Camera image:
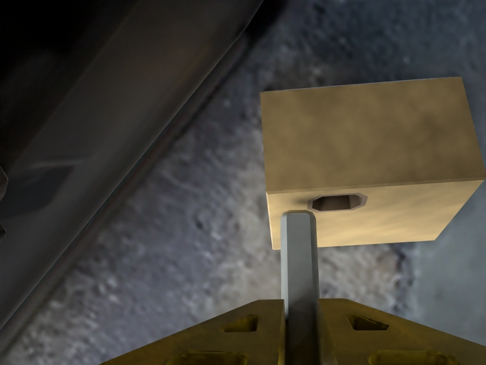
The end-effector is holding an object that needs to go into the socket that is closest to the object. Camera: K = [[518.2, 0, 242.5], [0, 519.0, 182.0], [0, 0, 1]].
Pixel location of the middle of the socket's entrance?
(336, 203)
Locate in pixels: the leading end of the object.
(297, 212)
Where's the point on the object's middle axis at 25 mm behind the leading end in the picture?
(301, 336)
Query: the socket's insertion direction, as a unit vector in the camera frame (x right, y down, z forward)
[-0.04, -0.91, 0.41]
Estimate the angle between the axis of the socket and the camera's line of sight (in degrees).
69°
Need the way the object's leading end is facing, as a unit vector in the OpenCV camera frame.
[0.02, -0.88, 0.47]
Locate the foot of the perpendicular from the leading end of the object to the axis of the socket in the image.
(338, 213)
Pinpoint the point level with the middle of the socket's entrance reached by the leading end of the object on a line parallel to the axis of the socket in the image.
(296, 201)
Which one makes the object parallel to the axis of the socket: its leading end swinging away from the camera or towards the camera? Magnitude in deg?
Towards, 4°
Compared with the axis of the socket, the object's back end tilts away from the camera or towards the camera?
Towards
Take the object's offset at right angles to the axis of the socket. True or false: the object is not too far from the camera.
True
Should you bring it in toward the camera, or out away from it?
Out away from it
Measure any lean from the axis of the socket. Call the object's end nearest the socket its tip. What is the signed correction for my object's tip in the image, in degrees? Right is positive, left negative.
-3°
